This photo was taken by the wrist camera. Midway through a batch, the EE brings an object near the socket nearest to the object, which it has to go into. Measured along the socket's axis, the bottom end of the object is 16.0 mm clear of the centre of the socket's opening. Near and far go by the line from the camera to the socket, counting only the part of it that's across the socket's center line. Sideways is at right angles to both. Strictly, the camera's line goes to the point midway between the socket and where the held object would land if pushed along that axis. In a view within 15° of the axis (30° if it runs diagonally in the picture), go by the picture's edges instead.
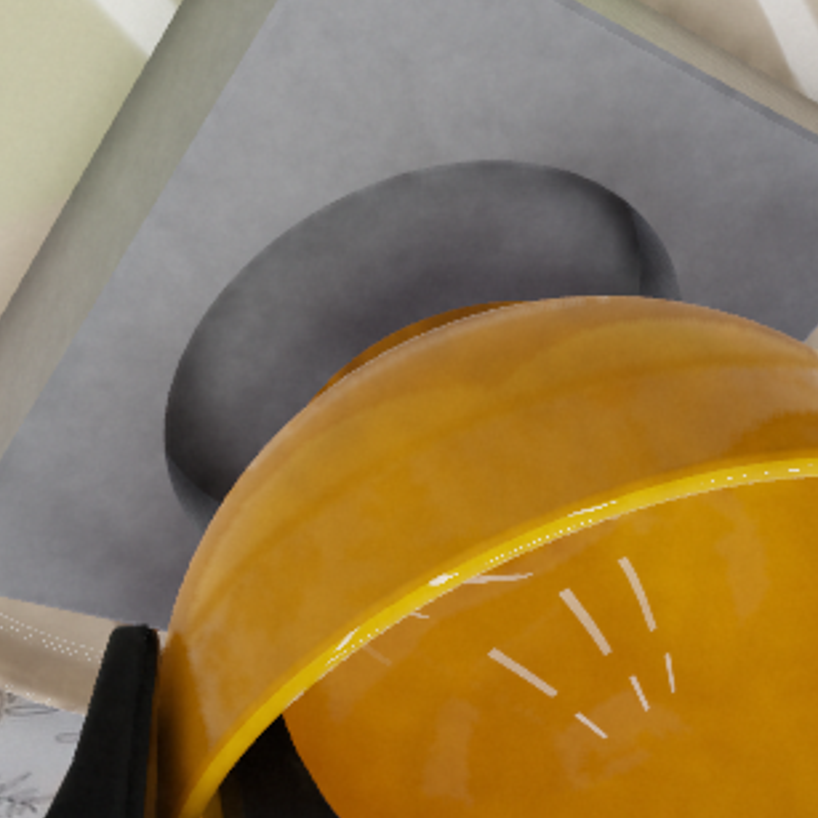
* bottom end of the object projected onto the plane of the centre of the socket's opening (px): [423, 371]
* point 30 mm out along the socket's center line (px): [503, 529]
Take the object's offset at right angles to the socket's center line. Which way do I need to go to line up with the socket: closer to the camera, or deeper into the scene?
Deeper into the scene.
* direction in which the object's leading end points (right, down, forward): [-0.29, -0.68, 0.67]
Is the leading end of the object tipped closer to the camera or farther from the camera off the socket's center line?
closer
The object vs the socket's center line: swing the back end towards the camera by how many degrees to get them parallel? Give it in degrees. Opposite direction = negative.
5
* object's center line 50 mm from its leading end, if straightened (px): [599, 699]
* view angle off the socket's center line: 44°
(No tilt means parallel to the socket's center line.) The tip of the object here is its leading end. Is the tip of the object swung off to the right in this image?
Yes.
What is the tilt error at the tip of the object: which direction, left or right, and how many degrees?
Right, 3°
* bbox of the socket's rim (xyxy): [164, 162, 681, 594]
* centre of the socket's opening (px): [433, 398]
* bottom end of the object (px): [458, 438]
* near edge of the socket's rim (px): [328, 203]
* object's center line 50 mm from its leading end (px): [591, 725]
